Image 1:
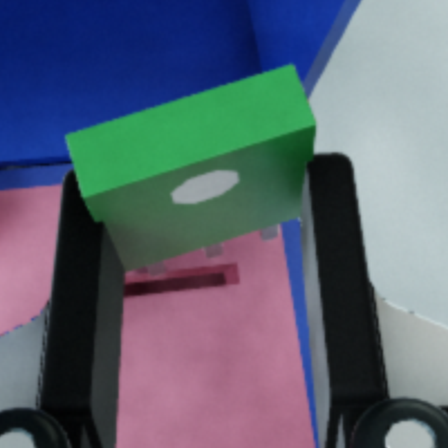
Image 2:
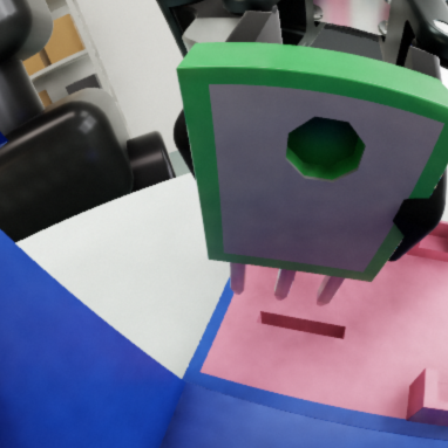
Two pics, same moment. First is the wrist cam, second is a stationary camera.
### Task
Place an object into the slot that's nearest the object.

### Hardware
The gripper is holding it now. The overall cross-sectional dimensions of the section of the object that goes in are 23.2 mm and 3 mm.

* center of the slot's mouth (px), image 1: [174, 280]
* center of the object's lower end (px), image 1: [213, 255]
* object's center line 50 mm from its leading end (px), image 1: [192, 142]
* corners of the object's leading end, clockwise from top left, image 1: [153, 269], [270, 231], [274, 241], [156, 278]
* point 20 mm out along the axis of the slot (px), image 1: [191, 265]
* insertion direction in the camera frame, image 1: [-0.15, 0.22, 0.96]
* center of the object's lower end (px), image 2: [279, 298]
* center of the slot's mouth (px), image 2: [300, 324]
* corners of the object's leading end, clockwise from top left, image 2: [235, 288], [322, 300], [322, 307], [233, 295]
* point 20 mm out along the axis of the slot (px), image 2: [303, 275]
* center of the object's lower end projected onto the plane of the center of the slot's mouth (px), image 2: [280, 327]
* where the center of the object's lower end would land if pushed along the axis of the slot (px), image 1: [201, 265]

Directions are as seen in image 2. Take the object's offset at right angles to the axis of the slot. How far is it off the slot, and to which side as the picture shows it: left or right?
5.8 mm to the left

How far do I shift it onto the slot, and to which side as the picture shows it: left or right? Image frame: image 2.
5.8 mm to the right

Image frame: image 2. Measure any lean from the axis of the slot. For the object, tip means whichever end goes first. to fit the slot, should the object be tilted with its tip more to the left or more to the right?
right

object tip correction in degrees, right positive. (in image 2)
10

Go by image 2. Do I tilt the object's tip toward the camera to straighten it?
Yes.

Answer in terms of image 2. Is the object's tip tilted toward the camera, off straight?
No.

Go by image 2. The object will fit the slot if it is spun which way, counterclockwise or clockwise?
clockwise

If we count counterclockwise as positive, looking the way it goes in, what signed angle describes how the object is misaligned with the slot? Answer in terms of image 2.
9°

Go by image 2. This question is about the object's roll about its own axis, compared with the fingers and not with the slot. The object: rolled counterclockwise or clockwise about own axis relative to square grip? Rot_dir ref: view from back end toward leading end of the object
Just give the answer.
counterclockwise

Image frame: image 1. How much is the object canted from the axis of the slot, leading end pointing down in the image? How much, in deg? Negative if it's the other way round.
8

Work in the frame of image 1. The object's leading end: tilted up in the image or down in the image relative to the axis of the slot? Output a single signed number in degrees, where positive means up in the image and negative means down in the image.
-8
